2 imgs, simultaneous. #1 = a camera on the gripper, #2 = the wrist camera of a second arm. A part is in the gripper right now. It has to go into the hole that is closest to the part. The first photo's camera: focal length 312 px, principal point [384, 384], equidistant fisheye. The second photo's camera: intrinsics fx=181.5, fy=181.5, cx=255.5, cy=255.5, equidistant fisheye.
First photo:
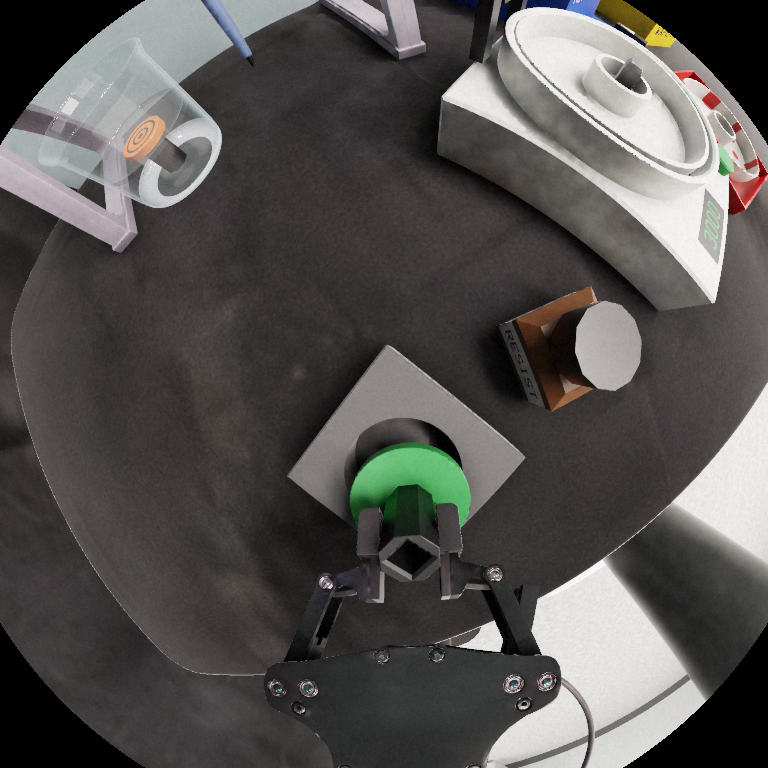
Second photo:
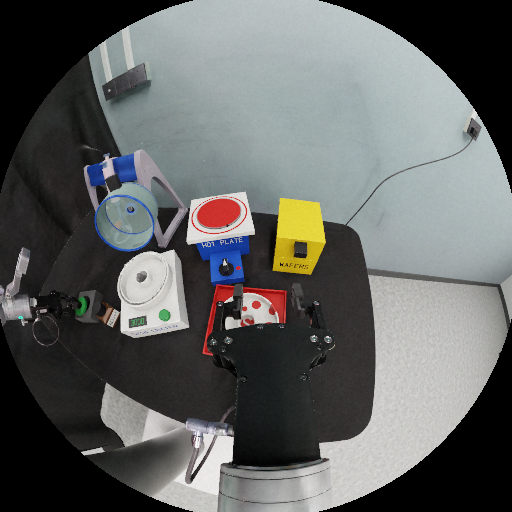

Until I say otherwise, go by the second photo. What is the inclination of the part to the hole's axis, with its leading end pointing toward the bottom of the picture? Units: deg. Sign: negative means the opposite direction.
-1
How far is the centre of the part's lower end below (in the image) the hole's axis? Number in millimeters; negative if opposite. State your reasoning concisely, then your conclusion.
Leading end at [81, 306], hole at [84, 304]
Gap along the axis ≈ 4.3 mm
Pushed straight in, it lands at [82, 307]
Its miss has a component of 3.2 px toward the bottom of the picture
Scale that way ≈ 0.33 px/mm
Offset = 3.2 / 0.33 = 9.7 mm
=> 9.7
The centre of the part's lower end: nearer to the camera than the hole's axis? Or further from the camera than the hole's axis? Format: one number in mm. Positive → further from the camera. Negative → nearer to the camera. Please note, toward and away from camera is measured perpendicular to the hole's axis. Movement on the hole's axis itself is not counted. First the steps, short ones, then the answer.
The second photo: leading end at [81, 306], hole at [84, 304]
The first photo: leading end at [410, 497], hole at [403, 475]
Let g be the gap along the axis, d the offset away from the second photo's camera, and s the offset downward in the second photo
s ≈ 9.6 mm
In the second photo it looks 4.5 mm out along the axis: 0.82 g + 0.57 d - 0.01 s = 4.5
In the first photo it looks 4.3 mm across the axis (right is positive): -0.8 d + 0.6 s = 4.3
Solving: g = 4.3 mm, d = 1.8 mm
=> 1.8
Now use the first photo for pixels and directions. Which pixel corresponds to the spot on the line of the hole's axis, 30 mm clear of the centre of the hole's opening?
[399, 505]
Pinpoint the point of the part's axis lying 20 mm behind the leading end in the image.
[410, 518]
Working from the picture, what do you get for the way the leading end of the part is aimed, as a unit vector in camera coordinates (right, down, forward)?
[0.08, -0.10, 0.99]
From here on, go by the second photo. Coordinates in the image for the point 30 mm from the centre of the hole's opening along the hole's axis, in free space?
[77, 300]
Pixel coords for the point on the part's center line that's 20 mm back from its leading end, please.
[76, 303]
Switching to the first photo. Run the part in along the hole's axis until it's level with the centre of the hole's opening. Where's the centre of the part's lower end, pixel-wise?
[410, 493]
